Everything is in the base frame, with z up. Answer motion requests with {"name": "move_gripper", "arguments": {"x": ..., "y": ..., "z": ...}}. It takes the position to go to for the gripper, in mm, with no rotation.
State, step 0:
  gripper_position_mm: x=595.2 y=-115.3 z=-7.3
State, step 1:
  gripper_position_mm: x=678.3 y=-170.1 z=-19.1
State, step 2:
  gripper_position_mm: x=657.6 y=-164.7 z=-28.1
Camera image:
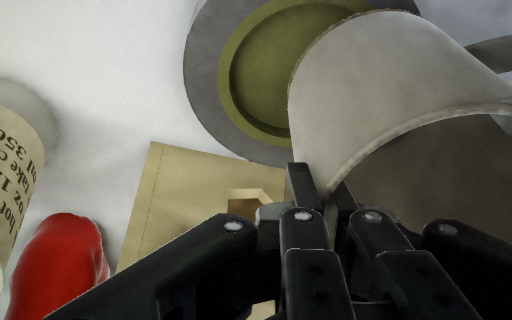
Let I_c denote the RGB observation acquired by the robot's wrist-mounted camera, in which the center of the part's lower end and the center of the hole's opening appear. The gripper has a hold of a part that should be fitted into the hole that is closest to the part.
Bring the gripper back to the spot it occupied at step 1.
{"name": "move_gripper", "arguments": {"x": 678.3, "y": -170.1, "z": -19.1}}
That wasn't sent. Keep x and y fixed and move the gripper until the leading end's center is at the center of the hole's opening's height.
{"name": "move_gripper", "arguments": {"x": 657.6, "y": -164.7, "z": -55.2}}
